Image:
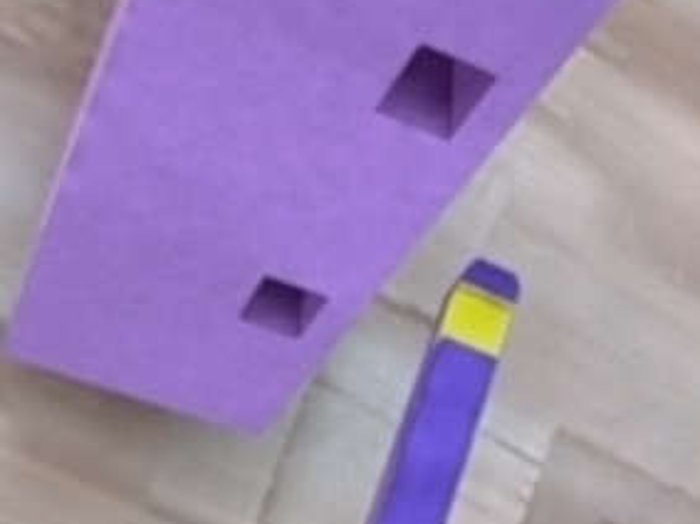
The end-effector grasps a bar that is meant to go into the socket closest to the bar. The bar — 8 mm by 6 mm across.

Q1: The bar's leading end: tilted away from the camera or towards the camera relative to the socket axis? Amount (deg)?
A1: Towards, 9°
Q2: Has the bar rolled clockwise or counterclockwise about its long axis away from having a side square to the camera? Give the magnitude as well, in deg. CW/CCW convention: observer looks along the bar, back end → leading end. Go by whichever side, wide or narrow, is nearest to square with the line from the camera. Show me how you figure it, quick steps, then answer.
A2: Across its leading end, its midline runs from [462, 266] to [512, 287]
Square to the camera, that would run from [461, 268] to [513, 285]
So it's rolled about 10° clockwise
Final answer: Clockwise, 10°
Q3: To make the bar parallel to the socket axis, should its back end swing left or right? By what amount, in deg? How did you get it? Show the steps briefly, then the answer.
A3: Leading end at [487, 276]
20 mm back along its center line: [429, 450]
If it were straight, that would be at [484, 445]
The difference has a component of 54.3 px left
At about 10.68 px/mm, that's 54.3 / 10.68 = 5.1 mm
Its back end leans asin(5.1 / 20) = 15° that way, so its leading end points right
Final answer: Right, 15°
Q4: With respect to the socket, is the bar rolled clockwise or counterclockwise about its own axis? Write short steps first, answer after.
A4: Across its leading end, its midline runs from [462, 266] to [512, 287]
Matched to the socket, that would run from [464, 264] to [510, 289]
So it's rolled about 9° counterclockwise
Final answer: Counterclockwise
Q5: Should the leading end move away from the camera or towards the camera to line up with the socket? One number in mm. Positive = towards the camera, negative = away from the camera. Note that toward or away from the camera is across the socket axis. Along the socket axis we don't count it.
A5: 1.1
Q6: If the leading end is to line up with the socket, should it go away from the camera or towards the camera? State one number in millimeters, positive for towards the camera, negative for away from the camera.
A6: 1.1
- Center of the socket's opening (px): [435, 93]
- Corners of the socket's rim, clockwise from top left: [420, 41], [500, 76], [449, 142], [373, 111]
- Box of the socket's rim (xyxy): [373, 41, 500, 142]
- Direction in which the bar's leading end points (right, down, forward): [0.31, -0.85, 0.43]
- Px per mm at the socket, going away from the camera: 6.3
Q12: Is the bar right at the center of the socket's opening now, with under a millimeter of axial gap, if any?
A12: No
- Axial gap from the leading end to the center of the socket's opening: 26.7 mm
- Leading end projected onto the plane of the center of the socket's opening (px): [489, 102]
